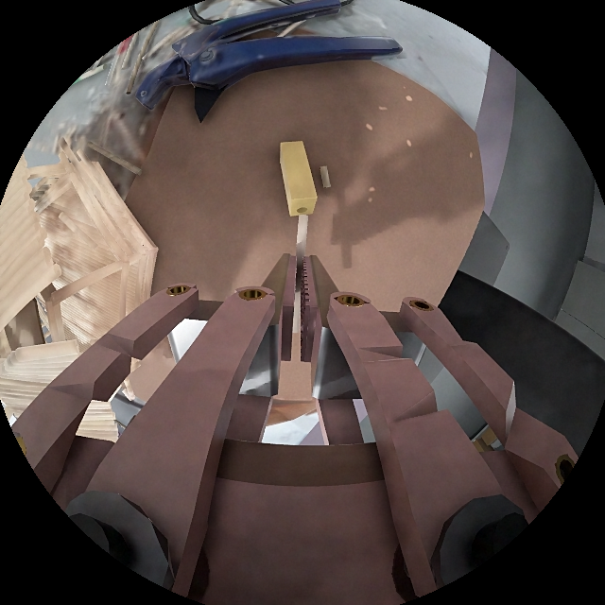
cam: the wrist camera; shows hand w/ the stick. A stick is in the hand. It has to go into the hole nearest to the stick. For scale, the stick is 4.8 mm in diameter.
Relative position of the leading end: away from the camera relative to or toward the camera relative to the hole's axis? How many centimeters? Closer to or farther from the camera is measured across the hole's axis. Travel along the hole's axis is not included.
Away, 0.01 cm

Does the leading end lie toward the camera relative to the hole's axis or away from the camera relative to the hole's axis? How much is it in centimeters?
Away, 0.01 cm

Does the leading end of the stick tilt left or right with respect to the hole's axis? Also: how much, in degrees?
Right, 15 deg

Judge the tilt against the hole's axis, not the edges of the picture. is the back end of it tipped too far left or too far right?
left

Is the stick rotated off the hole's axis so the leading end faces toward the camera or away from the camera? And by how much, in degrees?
Toward, 11 deg

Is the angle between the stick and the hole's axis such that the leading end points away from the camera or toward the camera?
Toward

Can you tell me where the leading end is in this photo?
x=303, y=215

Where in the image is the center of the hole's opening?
x=302, y=210

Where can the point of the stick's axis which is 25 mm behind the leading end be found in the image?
x=299, y=262

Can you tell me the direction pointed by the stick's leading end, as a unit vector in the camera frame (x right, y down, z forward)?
[0.08, -0.99, -0.14]

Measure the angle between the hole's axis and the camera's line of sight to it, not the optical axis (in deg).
62 deg

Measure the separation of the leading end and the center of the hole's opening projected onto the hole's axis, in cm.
0.35 cm

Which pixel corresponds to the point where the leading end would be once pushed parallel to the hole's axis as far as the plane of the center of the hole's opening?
x=302, y=210
